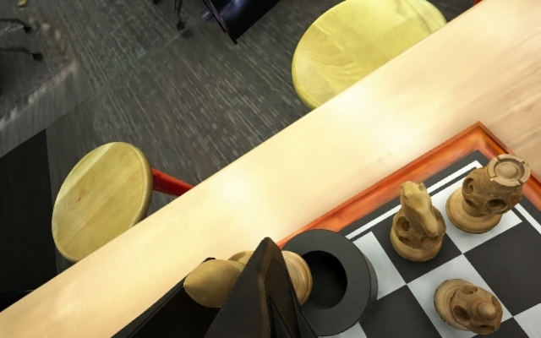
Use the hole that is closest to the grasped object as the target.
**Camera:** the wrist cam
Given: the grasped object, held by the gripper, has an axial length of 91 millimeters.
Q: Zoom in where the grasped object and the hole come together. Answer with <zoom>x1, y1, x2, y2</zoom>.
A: <zoom>140, 88, 390, 338</zoom>
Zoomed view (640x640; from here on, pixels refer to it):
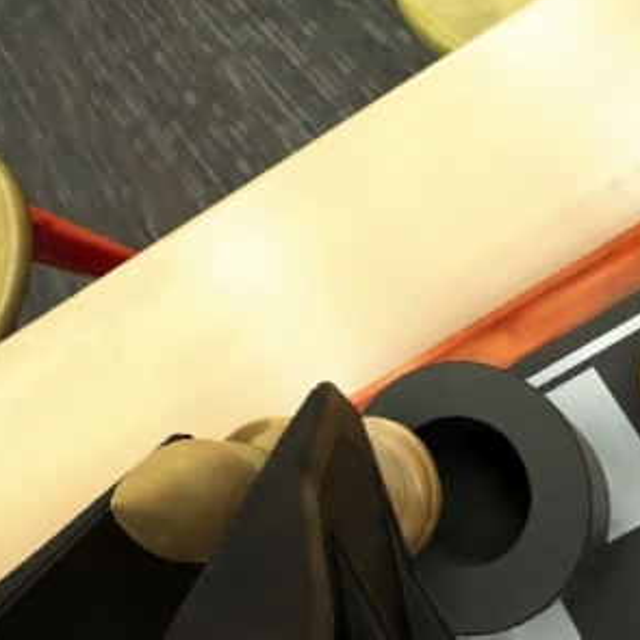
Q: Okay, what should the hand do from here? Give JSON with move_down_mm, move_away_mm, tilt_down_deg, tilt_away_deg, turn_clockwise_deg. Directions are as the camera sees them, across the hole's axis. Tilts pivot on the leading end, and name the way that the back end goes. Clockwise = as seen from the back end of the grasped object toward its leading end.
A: {"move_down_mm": -2.9, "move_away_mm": -14.6, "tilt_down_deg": -4, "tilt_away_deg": 2, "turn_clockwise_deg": 0}
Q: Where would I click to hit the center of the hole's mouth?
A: (456, 489)
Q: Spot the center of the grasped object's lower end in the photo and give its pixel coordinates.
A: (371, 491)
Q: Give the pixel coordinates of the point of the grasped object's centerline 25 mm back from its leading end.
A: (327, 495)
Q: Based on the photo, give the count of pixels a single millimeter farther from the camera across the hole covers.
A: 4.6
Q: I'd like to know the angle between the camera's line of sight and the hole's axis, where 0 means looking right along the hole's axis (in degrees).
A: 14
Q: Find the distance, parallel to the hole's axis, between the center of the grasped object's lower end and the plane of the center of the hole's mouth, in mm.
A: Hard to tell from nearly end-on: about 8 to 27 mm. A side view would help.
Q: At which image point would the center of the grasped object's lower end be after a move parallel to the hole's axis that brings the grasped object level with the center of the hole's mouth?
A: (390, 494)
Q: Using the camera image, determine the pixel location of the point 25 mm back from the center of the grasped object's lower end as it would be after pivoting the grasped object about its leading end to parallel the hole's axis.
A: (325, 485)
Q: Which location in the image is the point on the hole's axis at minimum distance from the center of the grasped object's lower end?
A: (440, 487)
